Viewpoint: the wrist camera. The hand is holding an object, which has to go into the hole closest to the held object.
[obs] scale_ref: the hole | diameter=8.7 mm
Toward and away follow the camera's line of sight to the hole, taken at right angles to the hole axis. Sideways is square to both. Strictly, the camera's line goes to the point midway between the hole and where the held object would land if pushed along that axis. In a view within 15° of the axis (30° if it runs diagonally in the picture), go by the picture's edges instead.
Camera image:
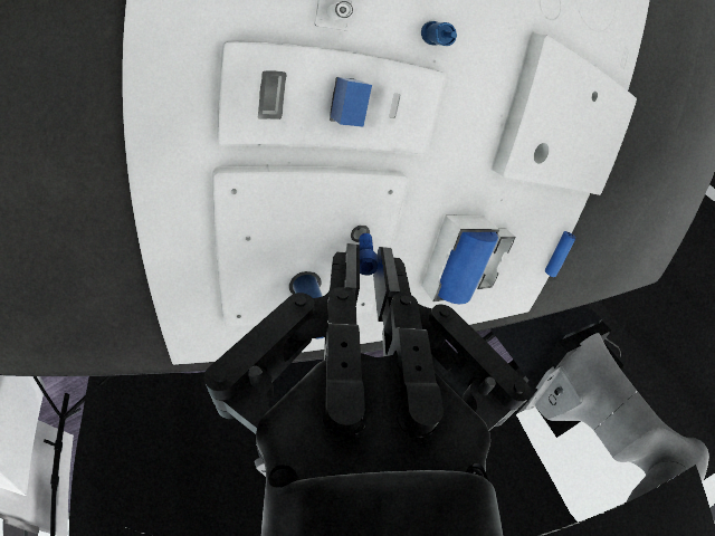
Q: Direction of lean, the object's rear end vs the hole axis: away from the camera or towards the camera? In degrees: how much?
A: Towards, 10°

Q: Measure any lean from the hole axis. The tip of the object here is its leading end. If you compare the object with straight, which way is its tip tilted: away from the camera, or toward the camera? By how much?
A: Away from the camera, 10 degrees

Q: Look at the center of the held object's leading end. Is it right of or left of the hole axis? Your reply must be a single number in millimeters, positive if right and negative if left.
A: 1.3

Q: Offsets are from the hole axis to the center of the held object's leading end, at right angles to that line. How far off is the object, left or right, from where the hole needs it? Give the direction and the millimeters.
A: 1.3 mm right

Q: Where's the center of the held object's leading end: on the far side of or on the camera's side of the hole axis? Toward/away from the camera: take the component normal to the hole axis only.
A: Far side

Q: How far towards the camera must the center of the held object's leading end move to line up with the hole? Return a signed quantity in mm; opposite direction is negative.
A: 1.6

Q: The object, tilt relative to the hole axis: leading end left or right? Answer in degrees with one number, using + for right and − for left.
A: 17

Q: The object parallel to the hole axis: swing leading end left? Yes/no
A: Yes

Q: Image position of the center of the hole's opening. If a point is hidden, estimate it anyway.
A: (360, 233)

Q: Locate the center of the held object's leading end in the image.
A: (365, 238)

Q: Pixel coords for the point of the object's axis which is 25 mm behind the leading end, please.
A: (366, 262)

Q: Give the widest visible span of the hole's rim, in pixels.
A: 14 px

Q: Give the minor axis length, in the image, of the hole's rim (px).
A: 11 px

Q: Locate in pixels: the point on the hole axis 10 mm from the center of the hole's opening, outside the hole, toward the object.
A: (365, 242)

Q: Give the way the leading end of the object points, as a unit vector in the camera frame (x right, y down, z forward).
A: [0.00, -0.62, 0.79]

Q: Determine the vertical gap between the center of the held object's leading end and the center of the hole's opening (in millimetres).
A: 4.3 mm

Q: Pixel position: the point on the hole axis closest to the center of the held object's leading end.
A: (362, 237)

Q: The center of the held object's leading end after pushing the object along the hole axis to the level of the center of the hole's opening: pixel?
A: (363, 234)

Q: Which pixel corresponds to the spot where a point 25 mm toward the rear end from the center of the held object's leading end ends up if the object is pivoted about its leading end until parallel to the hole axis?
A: (381, 261)

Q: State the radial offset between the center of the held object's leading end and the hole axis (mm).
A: 2.1 mm
